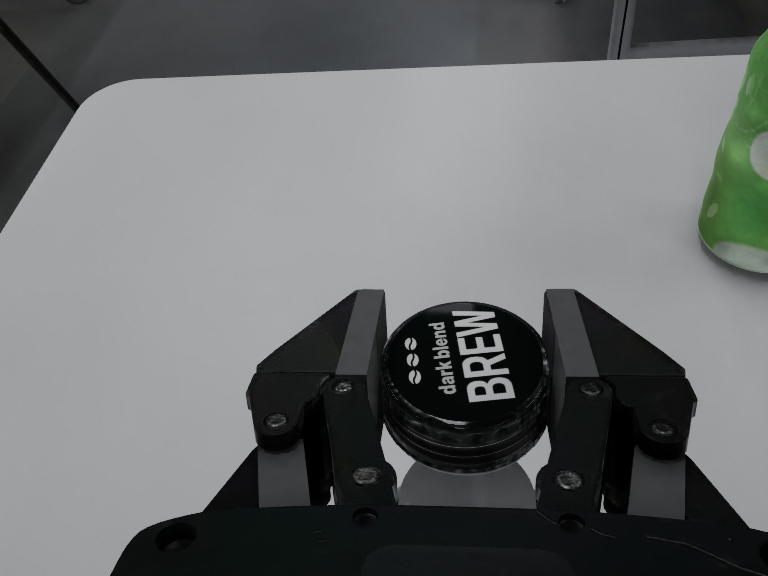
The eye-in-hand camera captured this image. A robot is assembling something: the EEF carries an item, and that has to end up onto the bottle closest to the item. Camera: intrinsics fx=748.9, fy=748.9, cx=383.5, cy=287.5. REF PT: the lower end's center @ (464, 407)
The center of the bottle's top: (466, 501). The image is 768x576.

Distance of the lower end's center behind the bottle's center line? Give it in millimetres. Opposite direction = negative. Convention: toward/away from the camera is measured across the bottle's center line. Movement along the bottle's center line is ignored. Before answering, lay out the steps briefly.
Lower end at (464, 407), bottle at (466, 501)
Gap along the axis ≈ 22.7 mm
Pushed straight on, it lands at (466, 457)
Its miss has a component of 44.1 px away from the viewer
Scale that way ≈ 3.63 px/mm
Offset = 44.1 / 3.63 = 12.1 mm
Final answer: +12.1

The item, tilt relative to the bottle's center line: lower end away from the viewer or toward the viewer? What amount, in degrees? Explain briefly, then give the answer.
If it were straight, the item would be seen about 33° from end-on
It's seen about 37° from end-on
Its back end leans 37 - 33 = 4° away from the viewer, so its lower end points toward the viewer
Final answer: Toward, 4°

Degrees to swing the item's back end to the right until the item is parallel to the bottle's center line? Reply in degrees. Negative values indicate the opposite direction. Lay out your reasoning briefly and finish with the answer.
Lower end at (464, 407)
10 mm back along its center line: (464, 380)
If it were straight, that would be at (463, 383)
The difference has a component of 0.8 px to the right
At about 4.48 px/mm, that's 0.8 / 4.48 = 0.2 mm
Its back end leans asin(0.2 / 10) = 1° that way, so its lower end points to the left
Final answer: -1
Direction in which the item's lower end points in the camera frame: [0.08, 0.72, 0.69]
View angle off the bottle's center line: 27°
